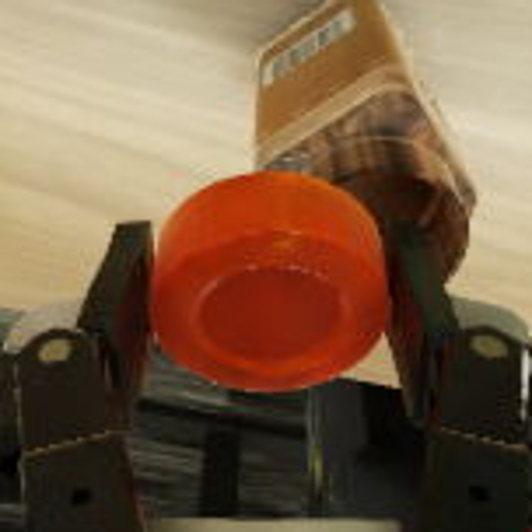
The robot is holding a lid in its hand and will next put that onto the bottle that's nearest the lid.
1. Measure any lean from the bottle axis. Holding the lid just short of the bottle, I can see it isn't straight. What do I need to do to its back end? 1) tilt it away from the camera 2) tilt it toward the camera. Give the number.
2
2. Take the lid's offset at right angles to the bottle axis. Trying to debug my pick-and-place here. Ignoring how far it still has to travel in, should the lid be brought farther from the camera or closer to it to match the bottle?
Farther
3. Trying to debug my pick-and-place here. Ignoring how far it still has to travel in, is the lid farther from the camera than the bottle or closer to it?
Closer
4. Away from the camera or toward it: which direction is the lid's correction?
Away from the camera.
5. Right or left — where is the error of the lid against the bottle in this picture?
Left
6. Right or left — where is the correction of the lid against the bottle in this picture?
Right
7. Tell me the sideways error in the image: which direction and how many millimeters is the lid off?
Left, 22.7 mm
